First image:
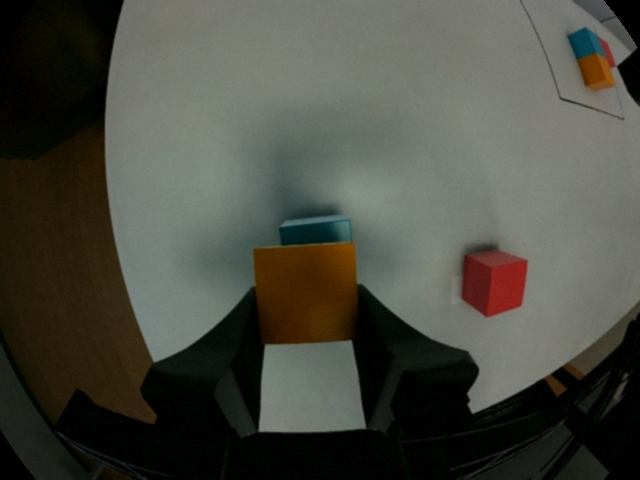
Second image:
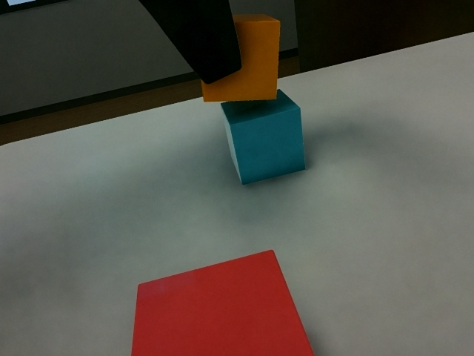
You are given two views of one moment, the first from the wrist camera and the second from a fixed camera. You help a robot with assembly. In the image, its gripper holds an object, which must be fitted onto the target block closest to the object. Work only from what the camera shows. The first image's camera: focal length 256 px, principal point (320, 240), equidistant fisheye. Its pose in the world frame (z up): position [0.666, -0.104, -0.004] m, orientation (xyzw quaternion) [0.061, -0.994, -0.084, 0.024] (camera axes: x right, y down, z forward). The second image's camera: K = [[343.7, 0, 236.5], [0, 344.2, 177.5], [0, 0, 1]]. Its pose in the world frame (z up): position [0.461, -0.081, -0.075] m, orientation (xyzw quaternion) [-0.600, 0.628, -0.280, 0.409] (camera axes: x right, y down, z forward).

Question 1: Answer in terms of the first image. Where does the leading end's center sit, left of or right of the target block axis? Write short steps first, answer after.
Leading end at (308, 281), target block at (318, 258)
Gap along the axis ≈ 8.8 mm
Pushed straight on, it lands at (308, 276)
Its miss has a component of 10.8 px left
Scale that way ≈ 1.75 px/mm
Offset = 10.8 / 1.75 = 6.2 mm
=> Left
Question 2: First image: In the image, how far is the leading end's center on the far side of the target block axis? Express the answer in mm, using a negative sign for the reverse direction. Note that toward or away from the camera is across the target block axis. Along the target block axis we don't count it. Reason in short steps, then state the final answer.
The first image: leading end at (308, 281), target block at (318, 258)
The second image: leading end at (236, 91), target block at (257, 104)
Let g be the gap along the axis, d the offset away from the first image's camera, and s the offset to the right in the first image
s ≈ -6.1 mm
In the first image it looks 11.7 mm out along the axis: 0.24 g + 0.97 d + 0.09 s = 11.7
In the second image it looks 10.0 mm out along the axis: 0.94 g - 0.04 d - 0.33 s = 10.0
Solving: g = 8.9 mm, d = 10.4 mm
=> 10.4
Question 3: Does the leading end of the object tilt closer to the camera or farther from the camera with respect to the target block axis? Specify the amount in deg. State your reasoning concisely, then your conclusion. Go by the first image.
If it were straight, the object would be seen about 19° from end-on
It's seen about 9° from end-on
Its tail end leans 19 - 9 = 10° closer to the camera, so its leading end points farther from the camera
=> 10° farther
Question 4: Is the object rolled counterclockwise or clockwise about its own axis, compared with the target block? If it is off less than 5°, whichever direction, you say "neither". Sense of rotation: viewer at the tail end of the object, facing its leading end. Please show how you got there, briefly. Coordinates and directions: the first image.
Across its leading end, its midline runs from (271, 282) to (345, 278)
Matched to the target block, that would run from (272, 284) to (344, 276)
So it's rolled about 3° clockwise
=> neither
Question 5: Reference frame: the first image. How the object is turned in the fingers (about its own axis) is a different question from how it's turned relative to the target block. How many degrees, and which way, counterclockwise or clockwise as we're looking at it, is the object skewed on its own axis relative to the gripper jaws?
3 degrees counterclockwise
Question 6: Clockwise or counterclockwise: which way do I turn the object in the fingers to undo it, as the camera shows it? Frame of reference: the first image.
clockwise
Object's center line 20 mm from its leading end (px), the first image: (307, 287)
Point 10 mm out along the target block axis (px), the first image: (318, 262)
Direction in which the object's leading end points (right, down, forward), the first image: [-0.03, 0.01, 1.00]
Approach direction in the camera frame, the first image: [-0.04, -0.17, 0.98]
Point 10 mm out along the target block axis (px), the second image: (254, 88)
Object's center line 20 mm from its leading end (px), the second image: (236, 55)
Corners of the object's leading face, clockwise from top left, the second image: (201, 83), (263, 81), (276, 99), (203, 102)
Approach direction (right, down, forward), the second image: [0.18, 0.84, 0.51]
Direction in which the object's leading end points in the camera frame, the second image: [0.00, 0.87, 0.50]
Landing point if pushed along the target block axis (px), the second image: (238, 105)
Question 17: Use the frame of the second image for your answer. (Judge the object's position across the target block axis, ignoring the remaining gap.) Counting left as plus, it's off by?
10.9 mm
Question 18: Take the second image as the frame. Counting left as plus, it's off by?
10.9 mm
